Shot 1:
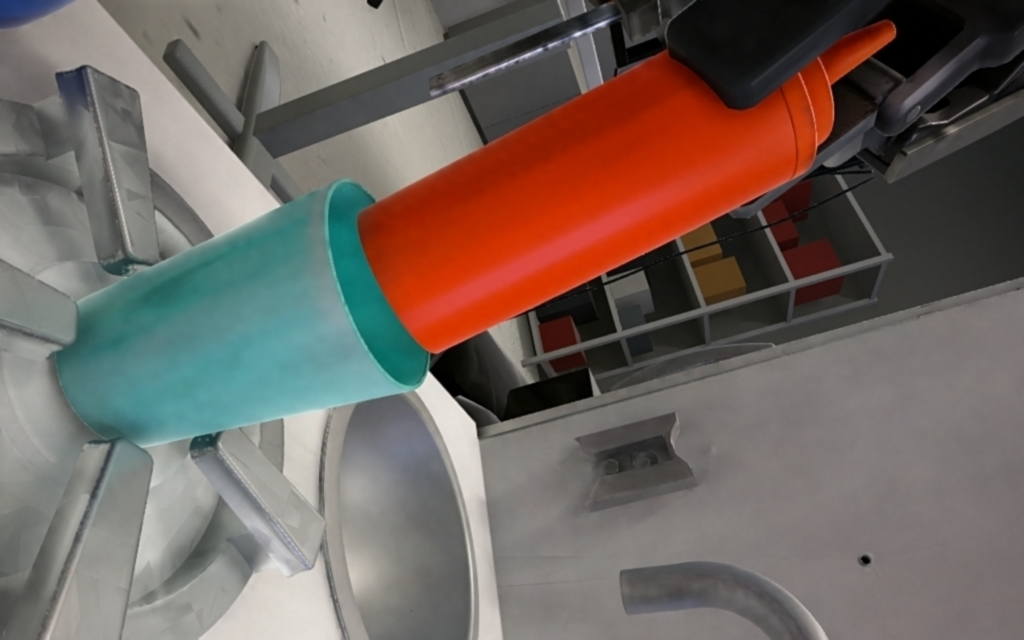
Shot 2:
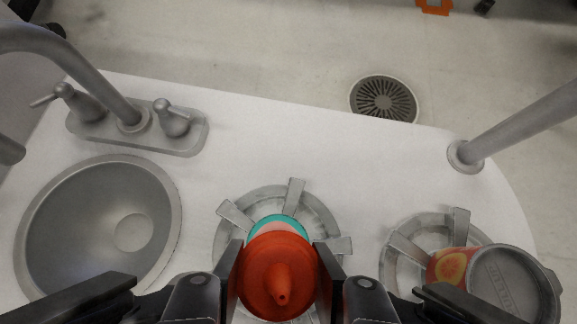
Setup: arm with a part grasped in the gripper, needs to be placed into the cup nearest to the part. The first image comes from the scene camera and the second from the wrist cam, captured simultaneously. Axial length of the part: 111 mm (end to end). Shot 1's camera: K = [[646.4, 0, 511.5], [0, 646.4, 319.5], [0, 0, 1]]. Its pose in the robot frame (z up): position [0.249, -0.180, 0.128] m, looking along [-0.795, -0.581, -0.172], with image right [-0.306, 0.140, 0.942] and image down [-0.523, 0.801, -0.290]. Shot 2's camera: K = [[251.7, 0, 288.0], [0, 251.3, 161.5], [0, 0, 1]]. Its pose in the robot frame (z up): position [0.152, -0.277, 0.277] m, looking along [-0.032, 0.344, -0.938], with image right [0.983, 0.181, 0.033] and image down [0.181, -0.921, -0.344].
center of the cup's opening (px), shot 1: (384, 284)
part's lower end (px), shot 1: (400, 282)
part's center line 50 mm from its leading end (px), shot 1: (609, 175)
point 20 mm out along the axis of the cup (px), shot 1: (469, 256)
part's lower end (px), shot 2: (277, 245)
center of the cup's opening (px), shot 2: (278, 245)
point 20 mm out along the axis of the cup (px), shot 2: (277, 245)
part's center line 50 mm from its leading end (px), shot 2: (277, 258)
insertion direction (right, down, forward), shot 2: [-0.03, 0.34, 0.94]
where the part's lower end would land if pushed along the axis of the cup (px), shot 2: (277, 245)
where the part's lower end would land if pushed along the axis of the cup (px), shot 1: (386, 287)

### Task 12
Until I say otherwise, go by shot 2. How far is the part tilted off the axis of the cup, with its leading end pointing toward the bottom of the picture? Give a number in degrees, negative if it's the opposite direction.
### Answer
-10

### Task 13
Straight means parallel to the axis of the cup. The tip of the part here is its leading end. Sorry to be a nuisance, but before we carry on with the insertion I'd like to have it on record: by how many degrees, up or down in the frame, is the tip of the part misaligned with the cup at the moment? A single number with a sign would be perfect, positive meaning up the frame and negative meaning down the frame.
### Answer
+10°

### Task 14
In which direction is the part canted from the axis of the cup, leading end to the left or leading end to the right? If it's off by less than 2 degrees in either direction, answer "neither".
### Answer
neither

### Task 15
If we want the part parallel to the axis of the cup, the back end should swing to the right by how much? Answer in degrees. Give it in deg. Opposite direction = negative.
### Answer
-1
